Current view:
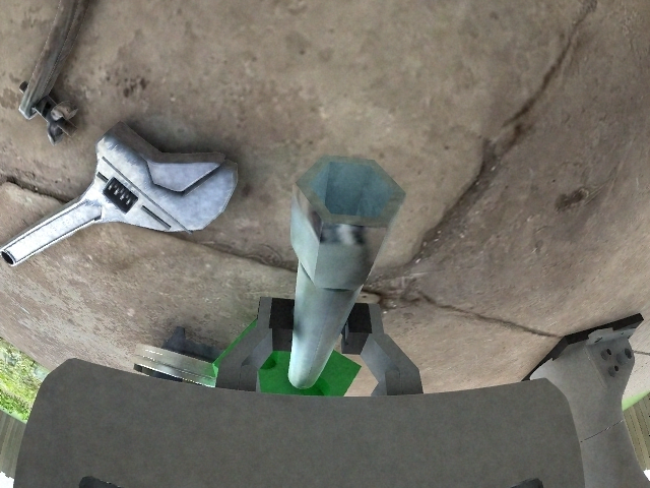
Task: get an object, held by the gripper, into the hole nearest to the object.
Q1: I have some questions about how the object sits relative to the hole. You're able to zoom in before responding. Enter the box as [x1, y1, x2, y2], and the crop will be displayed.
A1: [240, 300, 380, 440]
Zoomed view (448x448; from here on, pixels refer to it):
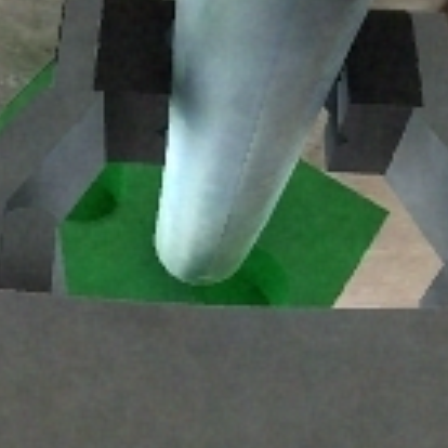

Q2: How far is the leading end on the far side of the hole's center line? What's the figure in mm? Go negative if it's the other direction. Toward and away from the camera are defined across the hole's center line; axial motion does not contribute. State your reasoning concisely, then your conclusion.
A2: Leading end at (201, 240), hole at (241, 286)
Gap along the axis ≈ 6.0 mm
Pushed straight in, it lands at (198, 250)
Its miss has a component of 18.8 px to the far side
Scale that way ≈ 3.81 px/mm
Offset = 18.8 / 3.81 = 4.9 mm
Answer: +4.9

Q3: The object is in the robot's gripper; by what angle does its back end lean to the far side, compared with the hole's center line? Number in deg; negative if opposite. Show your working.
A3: Leading end at (201, 240)
50 mm back along its center line: (217, 183)
If it were straight, that would be at (234, 139)
The difference has a component of 44.8 px to the near side
At about 4.57 px/mm, that's 44.8 / 4.57 = 9.8 mm
Its back end leans asin(9.8 / 50) = 11° that way, so its leading end points to the far side
Answer: -11

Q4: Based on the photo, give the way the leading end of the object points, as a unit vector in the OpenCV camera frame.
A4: [-0.12, 0.59, 0.80]

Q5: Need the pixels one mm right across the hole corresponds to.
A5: 4.3

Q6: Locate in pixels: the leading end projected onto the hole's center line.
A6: (245, 277)
